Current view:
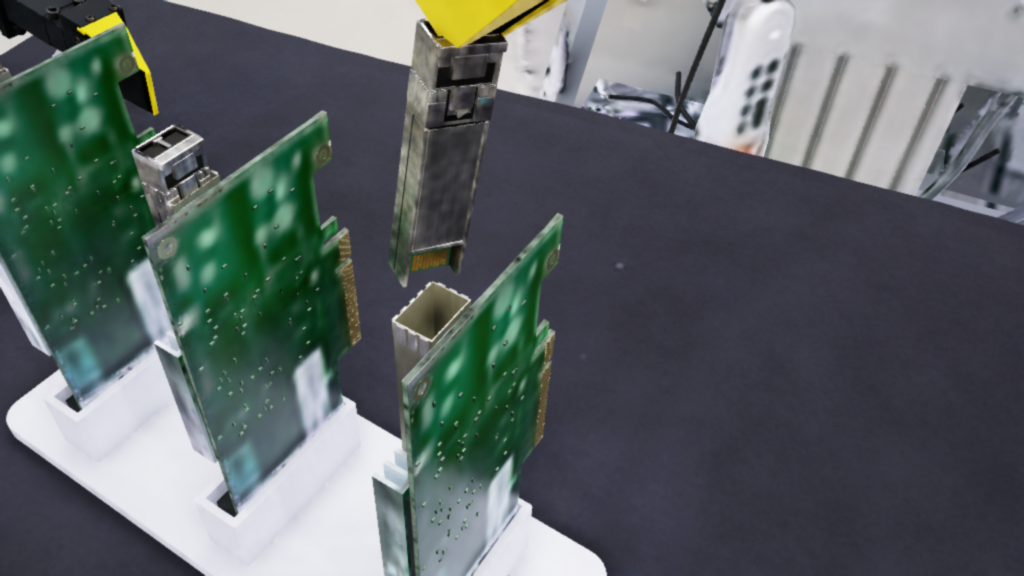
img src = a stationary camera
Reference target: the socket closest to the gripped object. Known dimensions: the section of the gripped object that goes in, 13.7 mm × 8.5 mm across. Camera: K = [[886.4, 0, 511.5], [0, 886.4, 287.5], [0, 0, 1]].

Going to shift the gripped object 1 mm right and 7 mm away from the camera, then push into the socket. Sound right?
Not yet. That move goes the wrong way. Swing the gripped object's back end 8° left and 2° towards the camera, pivoting on its lower end. Twist it 30° counterclockwise, as seen from its back end. Move the gripped object 1 mm right and 7 mm towards the camera. Then guide it straight in.
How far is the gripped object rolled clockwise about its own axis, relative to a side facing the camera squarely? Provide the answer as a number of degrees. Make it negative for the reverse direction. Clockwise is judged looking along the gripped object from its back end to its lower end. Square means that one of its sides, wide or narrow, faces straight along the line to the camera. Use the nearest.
-30
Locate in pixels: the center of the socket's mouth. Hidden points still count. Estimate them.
[432, 310]
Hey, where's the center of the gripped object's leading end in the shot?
[423, 271]
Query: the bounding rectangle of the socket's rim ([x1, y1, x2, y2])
[393, 282, 469, 340]
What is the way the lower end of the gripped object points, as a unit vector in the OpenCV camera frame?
[-0.18, 0.73, 0.66]
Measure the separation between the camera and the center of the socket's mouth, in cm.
19.0 cm
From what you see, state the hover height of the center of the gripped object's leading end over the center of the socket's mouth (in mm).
5 mm
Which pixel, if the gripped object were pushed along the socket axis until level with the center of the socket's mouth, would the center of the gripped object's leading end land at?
[424, 287]
